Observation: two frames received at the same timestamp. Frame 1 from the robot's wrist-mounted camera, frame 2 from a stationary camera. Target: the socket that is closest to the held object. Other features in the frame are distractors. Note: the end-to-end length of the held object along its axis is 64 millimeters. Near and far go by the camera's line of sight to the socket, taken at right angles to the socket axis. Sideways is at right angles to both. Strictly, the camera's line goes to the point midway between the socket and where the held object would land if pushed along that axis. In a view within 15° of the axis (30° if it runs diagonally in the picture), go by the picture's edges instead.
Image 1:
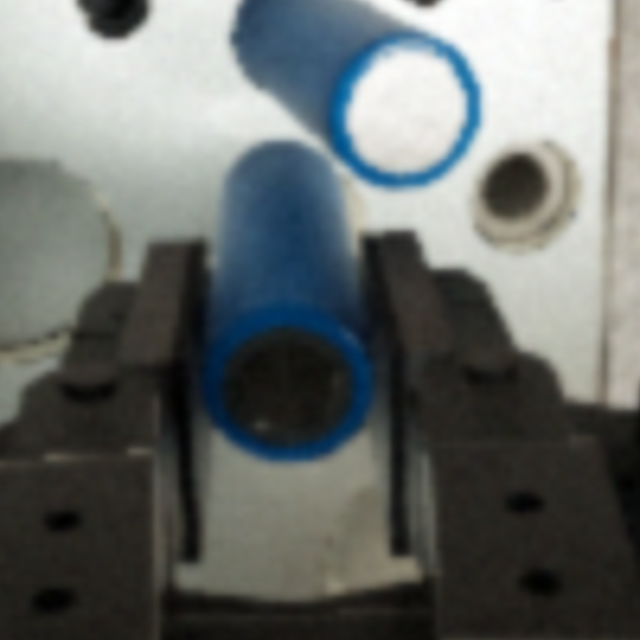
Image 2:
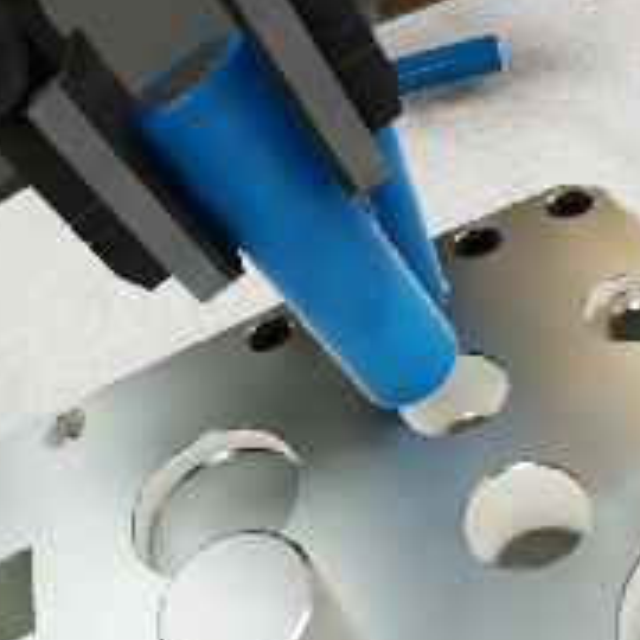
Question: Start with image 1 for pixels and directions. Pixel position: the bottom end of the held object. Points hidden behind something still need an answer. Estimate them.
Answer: (282, 197)

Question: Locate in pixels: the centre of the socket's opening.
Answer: (306, 228)

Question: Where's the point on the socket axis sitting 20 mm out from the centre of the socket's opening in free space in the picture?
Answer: (344, 273)

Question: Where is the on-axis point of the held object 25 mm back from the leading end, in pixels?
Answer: (284, 256)

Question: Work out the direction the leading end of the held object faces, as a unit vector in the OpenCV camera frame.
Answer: [0.01, -0.35, 0.94]

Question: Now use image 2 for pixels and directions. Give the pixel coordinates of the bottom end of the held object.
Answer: (412, 365)

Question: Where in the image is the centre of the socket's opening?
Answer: (452, 392)

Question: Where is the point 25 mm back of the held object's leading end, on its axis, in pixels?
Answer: (334, 267)

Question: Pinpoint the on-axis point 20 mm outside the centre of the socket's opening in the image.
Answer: (421, 301)

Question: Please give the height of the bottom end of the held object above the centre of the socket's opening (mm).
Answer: 3.3

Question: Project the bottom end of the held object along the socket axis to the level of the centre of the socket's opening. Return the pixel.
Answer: (417, 379)

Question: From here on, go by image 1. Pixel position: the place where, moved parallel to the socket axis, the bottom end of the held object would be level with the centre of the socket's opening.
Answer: (277, 190)

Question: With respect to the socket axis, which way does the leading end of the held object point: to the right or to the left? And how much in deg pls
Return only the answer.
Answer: 14° right

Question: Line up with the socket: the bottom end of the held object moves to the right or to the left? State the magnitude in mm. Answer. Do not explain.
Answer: 4.5 mm right

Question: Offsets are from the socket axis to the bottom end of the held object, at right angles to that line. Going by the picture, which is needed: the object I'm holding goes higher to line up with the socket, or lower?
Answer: lower

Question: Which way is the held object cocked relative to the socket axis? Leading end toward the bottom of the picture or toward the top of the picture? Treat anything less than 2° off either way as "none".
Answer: none
